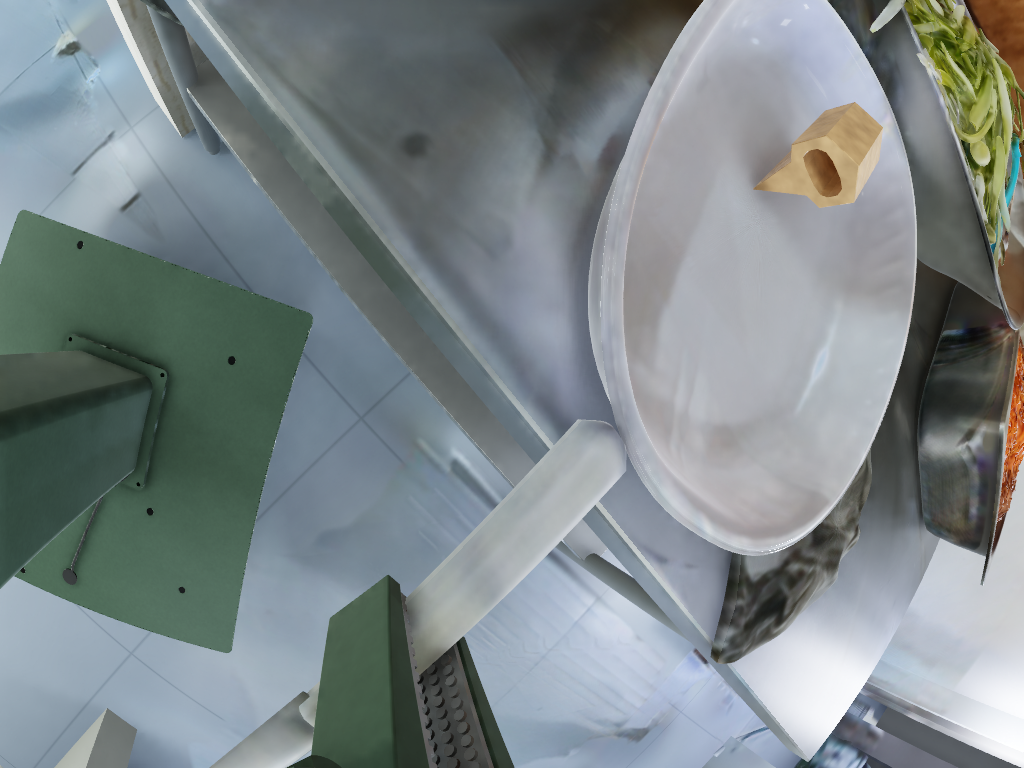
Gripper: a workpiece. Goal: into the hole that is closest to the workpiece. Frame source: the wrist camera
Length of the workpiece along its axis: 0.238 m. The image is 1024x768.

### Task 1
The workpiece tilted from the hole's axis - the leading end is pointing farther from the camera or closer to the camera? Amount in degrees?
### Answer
1° farther
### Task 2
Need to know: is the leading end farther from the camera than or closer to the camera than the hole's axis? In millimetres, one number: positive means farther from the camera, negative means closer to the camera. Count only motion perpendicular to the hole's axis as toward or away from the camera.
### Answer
2.2
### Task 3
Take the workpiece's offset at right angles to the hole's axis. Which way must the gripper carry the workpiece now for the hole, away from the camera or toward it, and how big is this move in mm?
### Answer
Toward the camera, 2.2 mm.
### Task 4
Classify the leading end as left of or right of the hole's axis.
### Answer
Right
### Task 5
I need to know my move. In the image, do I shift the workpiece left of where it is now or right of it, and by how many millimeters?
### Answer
Left of it, 3.5 mm
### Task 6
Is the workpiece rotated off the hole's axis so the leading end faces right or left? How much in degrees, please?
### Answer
1° left
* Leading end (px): [612, 434]
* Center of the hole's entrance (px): [823, 173]
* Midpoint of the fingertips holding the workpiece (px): [399, 638]
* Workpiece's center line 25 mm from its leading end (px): [555, 495]
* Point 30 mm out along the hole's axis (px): [803, 198]
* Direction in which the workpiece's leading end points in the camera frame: [0.70, -0.66, 0.28]
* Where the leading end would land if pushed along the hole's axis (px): [826, 180]
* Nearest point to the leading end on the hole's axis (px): [606, 424]
